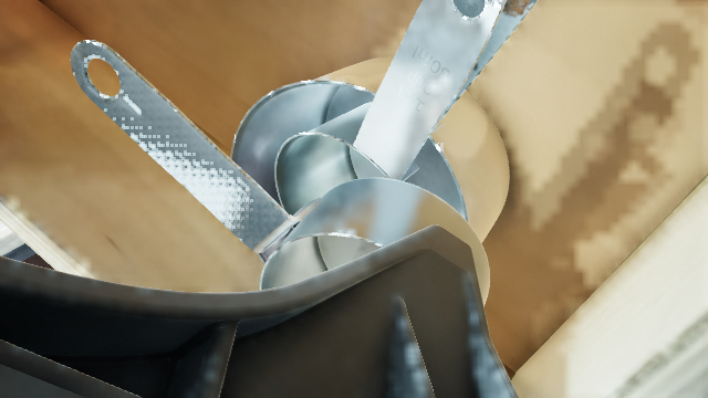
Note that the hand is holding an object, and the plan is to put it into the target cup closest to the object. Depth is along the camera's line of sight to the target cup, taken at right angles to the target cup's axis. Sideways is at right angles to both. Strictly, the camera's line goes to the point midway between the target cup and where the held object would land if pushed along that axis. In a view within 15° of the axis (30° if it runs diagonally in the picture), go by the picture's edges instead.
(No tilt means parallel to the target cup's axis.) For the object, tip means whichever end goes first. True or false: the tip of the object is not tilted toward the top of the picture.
False
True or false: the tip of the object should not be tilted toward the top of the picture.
True
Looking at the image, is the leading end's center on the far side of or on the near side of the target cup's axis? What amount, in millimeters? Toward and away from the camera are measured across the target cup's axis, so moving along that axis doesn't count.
near side, 14.4 mm
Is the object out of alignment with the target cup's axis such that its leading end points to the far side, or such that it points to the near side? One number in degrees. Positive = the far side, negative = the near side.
1
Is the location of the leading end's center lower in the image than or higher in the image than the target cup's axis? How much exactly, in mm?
lower, 19.1 mm
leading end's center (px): [396, 254]
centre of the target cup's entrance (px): [341, 215]
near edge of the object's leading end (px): [455, 205]
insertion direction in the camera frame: [0.53, -0.43, 0.74]
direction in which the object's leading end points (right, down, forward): [0.38, -0.55, 0.74]
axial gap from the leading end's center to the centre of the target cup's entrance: 9.3 mm
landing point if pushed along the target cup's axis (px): [412, 239]
